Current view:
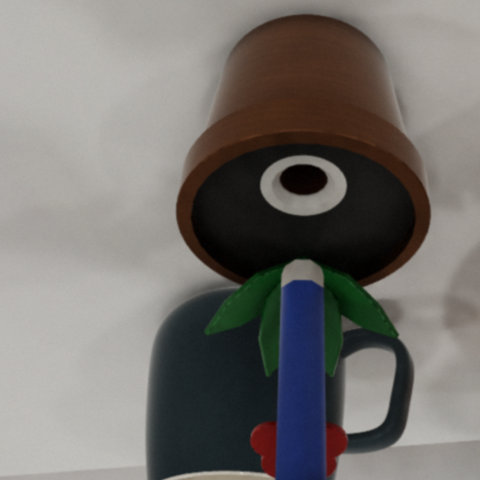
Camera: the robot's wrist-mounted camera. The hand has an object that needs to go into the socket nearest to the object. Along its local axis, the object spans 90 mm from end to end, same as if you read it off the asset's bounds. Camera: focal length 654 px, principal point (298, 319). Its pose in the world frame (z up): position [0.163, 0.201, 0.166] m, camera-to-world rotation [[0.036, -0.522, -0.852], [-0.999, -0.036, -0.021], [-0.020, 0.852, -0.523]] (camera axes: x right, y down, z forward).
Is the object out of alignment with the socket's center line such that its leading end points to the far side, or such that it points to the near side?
Far side

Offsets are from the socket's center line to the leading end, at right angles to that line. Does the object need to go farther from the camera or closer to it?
Closer to the camera, by 5.0 mm.

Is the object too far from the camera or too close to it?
Too far from the camera, by 5.0 mm.

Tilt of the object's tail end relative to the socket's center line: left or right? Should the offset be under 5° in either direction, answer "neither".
neither

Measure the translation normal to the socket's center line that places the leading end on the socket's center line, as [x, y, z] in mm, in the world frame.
[4.9, 0.4, 0.0]

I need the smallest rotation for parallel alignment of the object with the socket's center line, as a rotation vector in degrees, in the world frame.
[0, -3, 0]

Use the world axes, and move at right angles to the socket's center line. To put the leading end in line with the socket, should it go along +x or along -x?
+x

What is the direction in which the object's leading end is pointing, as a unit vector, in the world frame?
[-0.05, 0.01, -1.00]

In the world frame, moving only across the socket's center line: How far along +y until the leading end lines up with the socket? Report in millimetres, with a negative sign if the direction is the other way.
0.4
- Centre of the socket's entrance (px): (303, 187)
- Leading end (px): (302, 270)
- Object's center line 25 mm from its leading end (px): (301, 358)
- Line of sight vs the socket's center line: 47.0°
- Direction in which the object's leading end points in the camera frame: [0.01, -0.82, 0.57]
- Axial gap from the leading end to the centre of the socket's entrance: 22.4 mm
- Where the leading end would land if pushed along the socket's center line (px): (304, 200)
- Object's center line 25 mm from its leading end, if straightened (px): (300, 360)
